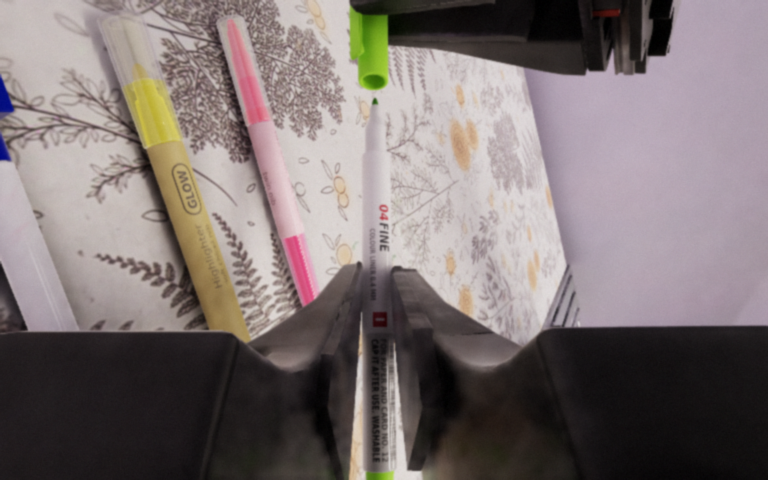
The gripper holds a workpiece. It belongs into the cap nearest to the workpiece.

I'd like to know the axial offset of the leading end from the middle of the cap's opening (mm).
5 mm
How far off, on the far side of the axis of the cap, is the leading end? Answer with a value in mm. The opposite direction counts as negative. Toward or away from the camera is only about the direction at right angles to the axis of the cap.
3
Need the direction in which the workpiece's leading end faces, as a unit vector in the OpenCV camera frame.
[-0.02, -0.97, 0.26]
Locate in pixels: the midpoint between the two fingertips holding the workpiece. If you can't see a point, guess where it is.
(375, 263)
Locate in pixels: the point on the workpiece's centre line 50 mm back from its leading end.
(376, 227)
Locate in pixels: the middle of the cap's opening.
(373, 81)
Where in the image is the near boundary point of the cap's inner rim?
(373, 74)
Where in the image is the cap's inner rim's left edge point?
(361, 81)
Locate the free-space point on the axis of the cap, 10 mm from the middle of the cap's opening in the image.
(373, 105)
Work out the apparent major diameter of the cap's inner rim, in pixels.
23 px
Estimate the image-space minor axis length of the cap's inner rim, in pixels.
14 px
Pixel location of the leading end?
(375, 98)
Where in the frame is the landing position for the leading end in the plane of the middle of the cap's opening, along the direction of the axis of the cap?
(374, 87)
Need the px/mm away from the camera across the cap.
1.6
